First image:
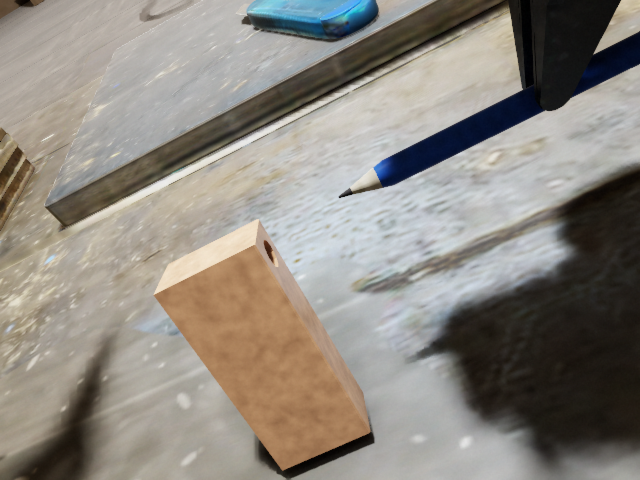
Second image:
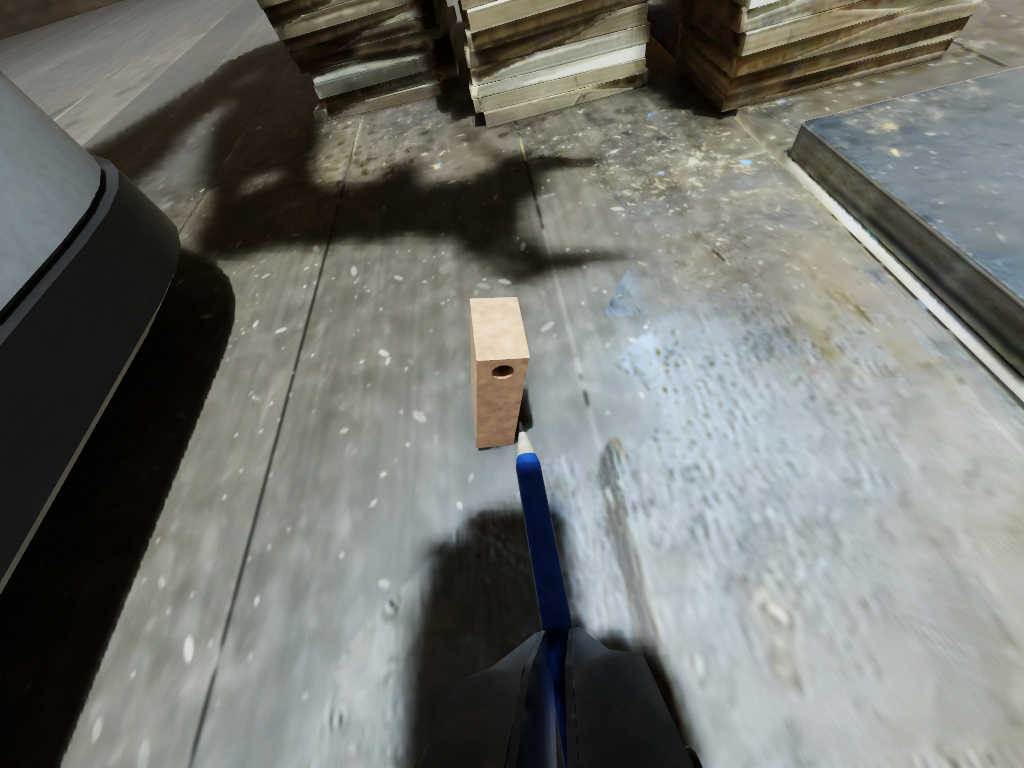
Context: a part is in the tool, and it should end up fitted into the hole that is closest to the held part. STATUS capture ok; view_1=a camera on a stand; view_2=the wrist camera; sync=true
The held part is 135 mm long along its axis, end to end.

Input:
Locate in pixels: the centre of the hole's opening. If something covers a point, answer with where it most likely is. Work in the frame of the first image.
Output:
[270, 253]

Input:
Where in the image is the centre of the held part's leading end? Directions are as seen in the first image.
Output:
[338, 197]

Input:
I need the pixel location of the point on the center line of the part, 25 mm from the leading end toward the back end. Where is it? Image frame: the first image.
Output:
[421, 156]

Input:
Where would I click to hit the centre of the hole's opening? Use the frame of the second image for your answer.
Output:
[502, 372]

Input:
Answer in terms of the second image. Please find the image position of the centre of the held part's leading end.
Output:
[520, 422]

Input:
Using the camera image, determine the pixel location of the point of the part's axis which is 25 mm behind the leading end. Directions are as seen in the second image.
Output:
[534, 498]

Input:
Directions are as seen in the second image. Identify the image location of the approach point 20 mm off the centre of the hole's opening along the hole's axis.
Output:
[510, 419]

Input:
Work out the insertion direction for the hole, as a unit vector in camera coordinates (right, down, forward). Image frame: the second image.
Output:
[-0.14, -0.82, 0.55]

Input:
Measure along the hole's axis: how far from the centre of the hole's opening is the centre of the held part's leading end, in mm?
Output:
24 mm

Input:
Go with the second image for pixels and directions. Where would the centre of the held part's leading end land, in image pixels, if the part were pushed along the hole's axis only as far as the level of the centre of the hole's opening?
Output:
[510, 363]

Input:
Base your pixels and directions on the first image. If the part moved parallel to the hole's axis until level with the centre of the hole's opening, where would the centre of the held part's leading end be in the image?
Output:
[262, 235]

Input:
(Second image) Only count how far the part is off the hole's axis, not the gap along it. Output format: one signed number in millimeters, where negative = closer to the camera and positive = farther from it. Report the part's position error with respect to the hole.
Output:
-5

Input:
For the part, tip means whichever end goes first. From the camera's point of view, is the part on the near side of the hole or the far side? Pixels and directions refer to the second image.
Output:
The near side.

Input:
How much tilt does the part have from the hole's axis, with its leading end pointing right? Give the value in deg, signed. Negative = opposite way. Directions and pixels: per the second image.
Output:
-0.6

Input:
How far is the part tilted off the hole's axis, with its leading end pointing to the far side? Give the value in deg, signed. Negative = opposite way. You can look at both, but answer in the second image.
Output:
-0.5
